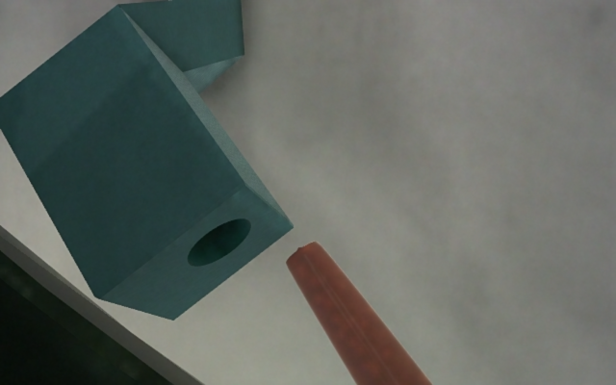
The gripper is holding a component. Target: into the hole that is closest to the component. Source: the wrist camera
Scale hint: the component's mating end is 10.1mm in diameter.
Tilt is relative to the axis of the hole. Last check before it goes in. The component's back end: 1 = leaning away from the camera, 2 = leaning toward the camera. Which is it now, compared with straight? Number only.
1
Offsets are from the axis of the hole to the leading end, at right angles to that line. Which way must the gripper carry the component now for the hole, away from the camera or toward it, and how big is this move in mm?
Toward the camera, 4 mm.
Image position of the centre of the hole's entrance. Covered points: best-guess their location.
[219, 242]
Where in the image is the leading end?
[298, 247]
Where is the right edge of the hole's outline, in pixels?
[250, 221]
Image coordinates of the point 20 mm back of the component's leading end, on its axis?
[371, 354]
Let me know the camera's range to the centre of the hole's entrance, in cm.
11.6 cm
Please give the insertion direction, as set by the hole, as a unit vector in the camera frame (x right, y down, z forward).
[-0.56, -0.74, 0.38]
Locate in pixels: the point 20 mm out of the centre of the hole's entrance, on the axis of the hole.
[289, 347]
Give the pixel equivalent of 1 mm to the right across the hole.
6.4
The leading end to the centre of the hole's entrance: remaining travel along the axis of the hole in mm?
7 mm
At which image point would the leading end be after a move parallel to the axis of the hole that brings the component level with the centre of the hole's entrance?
[275, 215]
